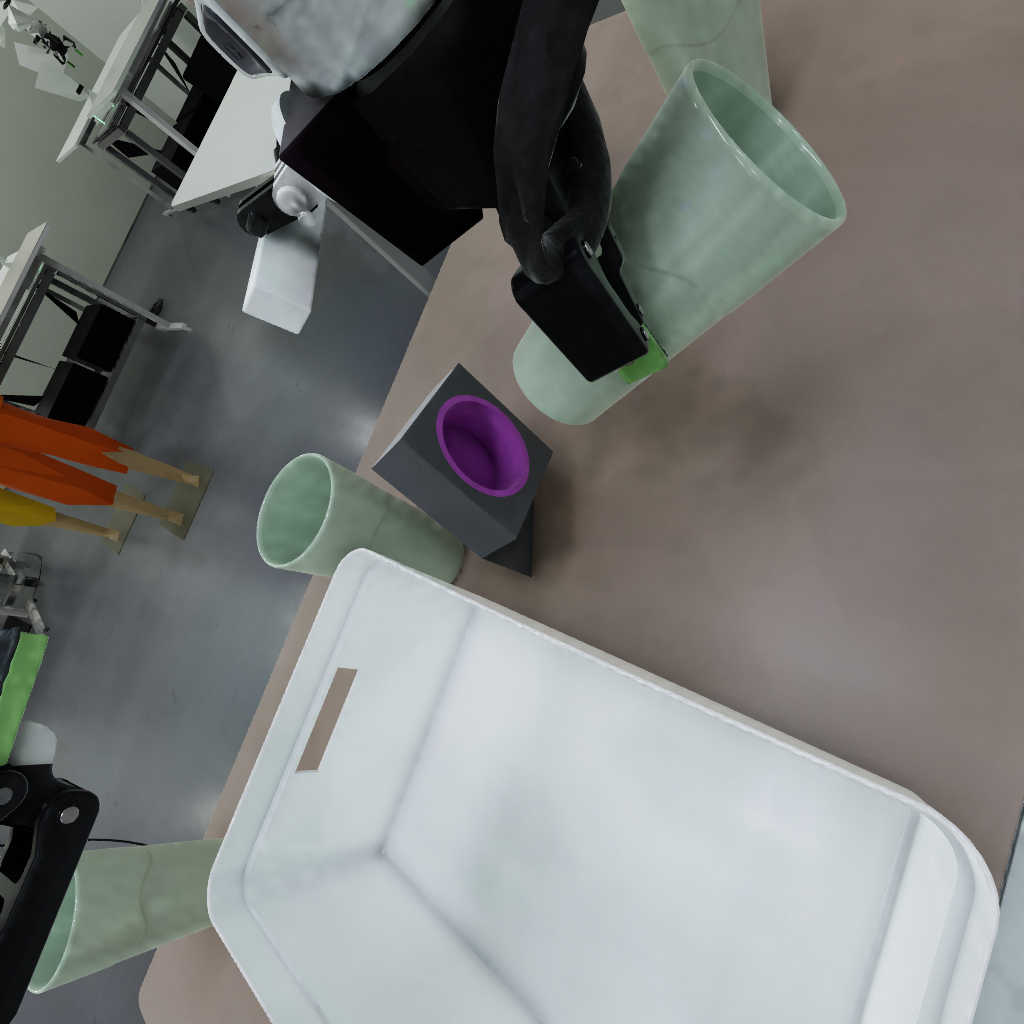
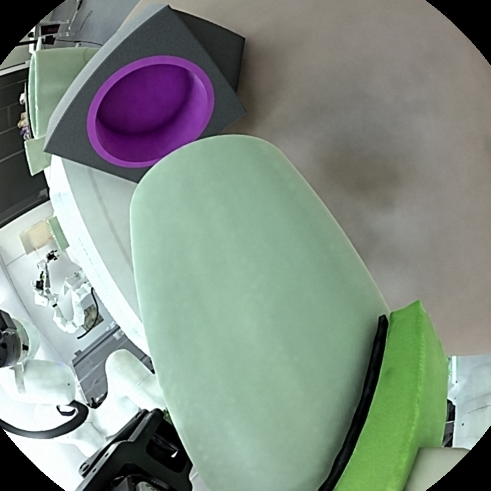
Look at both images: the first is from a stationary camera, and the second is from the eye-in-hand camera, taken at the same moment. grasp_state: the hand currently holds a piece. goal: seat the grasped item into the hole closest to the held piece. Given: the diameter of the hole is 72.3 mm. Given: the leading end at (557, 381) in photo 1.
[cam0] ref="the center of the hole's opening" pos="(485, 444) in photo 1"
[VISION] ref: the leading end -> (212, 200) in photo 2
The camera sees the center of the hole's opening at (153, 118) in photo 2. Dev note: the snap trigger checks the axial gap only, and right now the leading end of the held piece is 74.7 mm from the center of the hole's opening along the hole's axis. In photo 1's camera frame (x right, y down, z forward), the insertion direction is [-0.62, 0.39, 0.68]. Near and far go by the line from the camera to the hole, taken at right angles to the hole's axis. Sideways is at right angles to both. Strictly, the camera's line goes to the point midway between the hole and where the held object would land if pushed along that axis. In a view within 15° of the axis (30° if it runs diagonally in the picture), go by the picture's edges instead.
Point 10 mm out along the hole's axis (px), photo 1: (493, 437)
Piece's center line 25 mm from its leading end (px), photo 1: (580, 356)
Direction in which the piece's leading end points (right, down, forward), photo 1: [-0.48, 0.42, 0.77]
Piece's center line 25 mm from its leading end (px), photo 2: (234, 254)
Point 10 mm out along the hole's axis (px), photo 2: (157, 126)
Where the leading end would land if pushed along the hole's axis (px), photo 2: (160, 110)
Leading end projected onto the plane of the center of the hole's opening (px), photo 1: (487, 438)

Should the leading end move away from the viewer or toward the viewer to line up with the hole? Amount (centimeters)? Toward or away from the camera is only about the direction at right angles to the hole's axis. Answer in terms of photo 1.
Toward, 0.60 cm

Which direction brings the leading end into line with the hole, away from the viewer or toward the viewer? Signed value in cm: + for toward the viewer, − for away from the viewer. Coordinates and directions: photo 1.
0.60

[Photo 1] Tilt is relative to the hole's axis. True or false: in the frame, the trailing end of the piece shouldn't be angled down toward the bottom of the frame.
False

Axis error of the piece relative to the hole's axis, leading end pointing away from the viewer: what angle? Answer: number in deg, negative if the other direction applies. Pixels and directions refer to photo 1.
7

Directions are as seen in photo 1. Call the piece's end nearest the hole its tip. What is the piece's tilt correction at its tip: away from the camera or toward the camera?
The tip needs 7° toward the camera.
